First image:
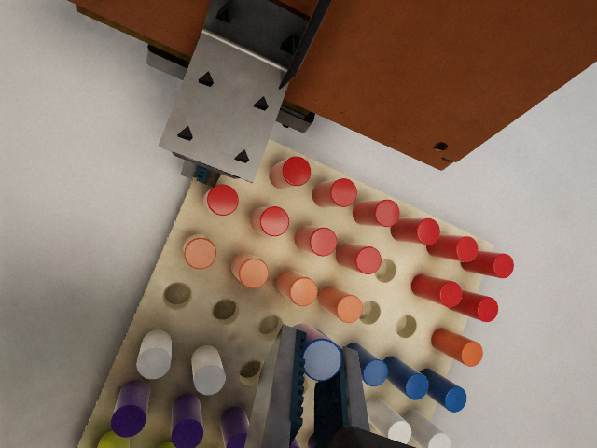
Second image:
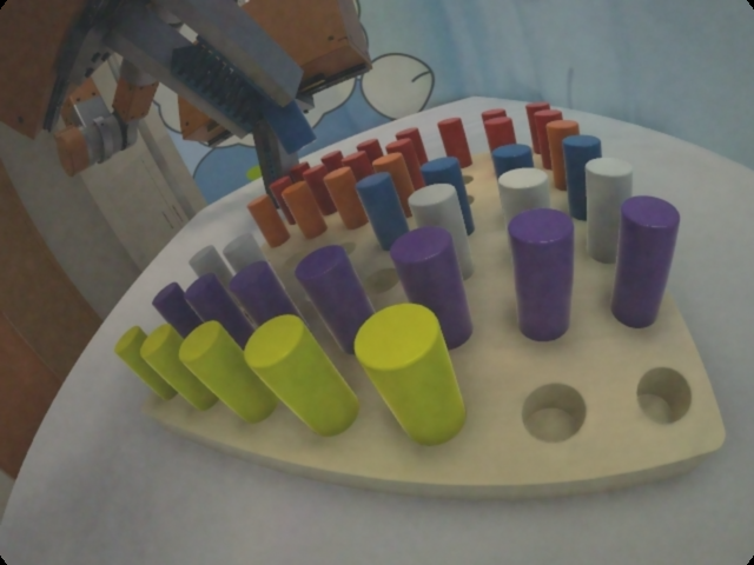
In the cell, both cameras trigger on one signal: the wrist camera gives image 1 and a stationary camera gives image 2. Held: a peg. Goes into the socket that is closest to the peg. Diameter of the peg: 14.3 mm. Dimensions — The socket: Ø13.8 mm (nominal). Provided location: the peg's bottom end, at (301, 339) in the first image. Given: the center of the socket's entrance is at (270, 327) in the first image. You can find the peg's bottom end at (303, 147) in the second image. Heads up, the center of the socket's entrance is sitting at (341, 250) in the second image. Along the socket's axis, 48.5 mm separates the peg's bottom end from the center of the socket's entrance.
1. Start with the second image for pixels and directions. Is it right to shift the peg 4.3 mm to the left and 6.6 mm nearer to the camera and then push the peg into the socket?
Not yet. Tilt the peg's back end 5.6° to the right and 8.4° nearer to the camera, pivoting on its leading end. Then make that move, and push it straight in.
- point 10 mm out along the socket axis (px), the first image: (274, 332)
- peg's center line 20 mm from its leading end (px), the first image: (310, 348)
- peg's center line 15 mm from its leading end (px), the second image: (285, 118)
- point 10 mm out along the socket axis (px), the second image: (332, 232)
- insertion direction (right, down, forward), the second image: [0.34, 0.76, 0.55]
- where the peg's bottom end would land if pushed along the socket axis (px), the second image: (347, 241)
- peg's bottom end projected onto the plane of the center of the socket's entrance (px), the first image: (276, 313)
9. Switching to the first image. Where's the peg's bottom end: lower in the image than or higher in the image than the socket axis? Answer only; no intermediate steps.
higher
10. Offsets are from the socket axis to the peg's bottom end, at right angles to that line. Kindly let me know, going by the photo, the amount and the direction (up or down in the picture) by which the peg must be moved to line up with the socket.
Down, 7.2 mm
